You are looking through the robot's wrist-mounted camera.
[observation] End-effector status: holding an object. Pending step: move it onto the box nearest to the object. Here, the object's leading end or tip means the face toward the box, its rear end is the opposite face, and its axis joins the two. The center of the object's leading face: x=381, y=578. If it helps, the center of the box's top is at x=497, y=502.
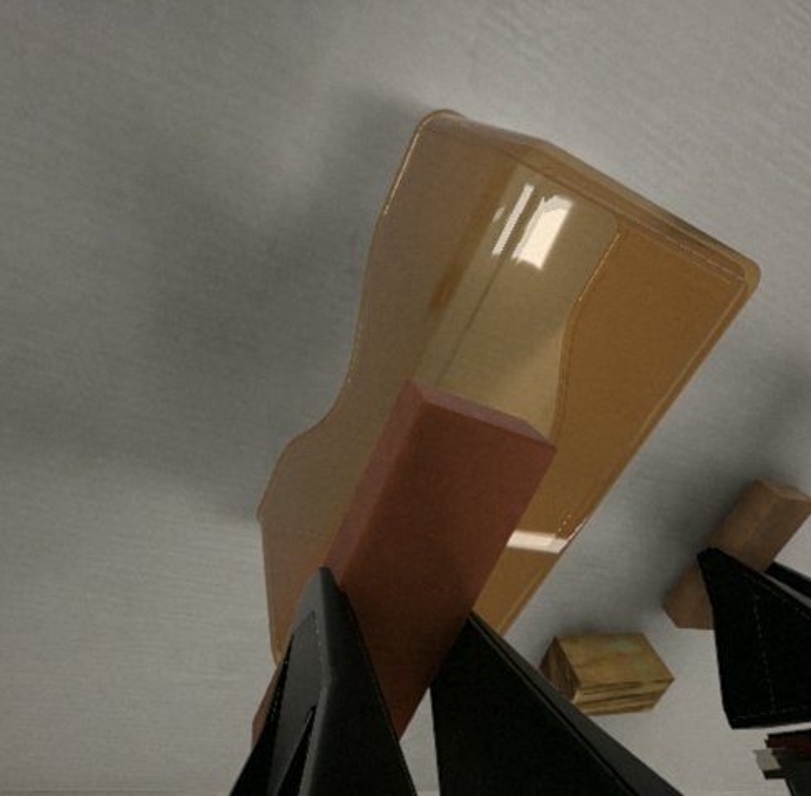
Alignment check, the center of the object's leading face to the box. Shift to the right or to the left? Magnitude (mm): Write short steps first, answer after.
Leading end at x=381, y=578, box at x=497, y=502
Gap along the axis ≈ 14.0 mm
Pushed straight on, it lands at x=371, y=534
Its miss has a component of 128.5 px to the left
Scale that way ≈ 4.02 px/mm
Offset = 128.5 / 4.02 = 32.0 mm
=> Right, 32.0 mm
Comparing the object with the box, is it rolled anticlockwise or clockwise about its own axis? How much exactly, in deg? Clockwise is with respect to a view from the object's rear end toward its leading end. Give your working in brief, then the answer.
Across its leading end, its midline runs from x=320, y=565 to x=438, y=590
Matched to the box, that would run from x=319, y=566 to x=438, y=590
So it's rolled about 1° clockwise
=> Clockwise, 1 degree
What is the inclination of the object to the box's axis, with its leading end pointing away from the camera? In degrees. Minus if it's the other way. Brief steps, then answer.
If it were straight, the object would be seen about 49° from end-on
It's seen about 41° from end-on
Its rear end leans 49 - 41 = 8° nearer to the camera, so its leading end points further from the camera
=> +8
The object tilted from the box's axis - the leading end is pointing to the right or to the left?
Left
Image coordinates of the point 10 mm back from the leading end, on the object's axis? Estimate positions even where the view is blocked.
x=390, y=611
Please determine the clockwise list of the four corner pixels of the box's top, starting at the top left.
x=552, y=170, x=759, y=286, x=466, y=689, x=288, y=673
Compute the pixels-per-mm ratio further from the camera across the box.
2.9
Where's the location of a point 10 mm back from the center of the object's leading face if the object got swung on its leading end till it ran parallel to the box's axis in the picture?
x=390, y=616
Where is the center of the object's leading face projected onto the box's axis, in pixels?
x=519, y=542
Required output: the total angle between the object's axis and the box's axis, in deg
8 degrees
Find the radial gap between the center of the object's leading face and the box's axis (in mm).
32.5 mm
